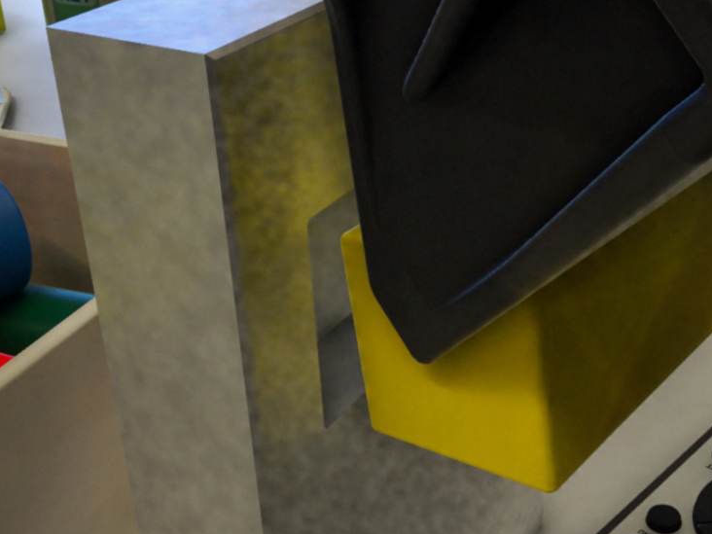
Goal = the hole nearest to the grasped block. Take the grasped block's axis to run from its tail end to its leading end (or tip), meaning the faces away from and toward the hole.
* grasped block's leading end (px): (486, 245)
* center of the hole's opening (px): (432, 231)
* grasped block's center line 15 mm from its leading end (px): (571, 266)
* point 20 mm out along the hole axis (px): (554, 259)
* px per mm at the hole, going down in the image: 6.7
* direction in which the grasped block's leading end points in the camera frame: [-0.79, -0.17, 0.59]
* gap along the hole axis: 8.2 mm
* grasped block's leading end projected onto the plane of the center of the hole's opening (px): (438, 234)
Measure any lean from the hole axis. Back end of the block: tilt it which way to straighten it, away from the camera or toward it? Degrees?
Away from the camera, 11.7°
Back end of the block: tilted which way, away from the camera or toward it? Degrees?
Toward the camera, 11.7°
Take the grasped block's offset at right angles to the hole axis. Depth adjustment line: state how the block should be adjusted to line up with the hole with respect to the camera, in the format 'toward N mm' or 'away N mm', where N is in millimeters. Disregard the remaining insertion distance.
toward 2.3 mm
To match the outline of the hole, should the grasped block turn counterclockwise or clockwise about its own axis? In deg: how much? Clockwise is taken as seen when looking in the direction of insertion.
1.2° clockwise
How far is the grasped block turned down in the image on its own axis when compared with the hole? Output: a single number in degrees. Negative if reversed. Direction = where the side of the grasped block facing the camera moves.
+1.2
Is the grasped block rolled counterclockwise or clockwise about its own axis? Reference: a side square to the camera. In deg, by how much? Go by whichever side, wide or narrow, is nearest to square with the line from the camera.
32.7° counterclockwise
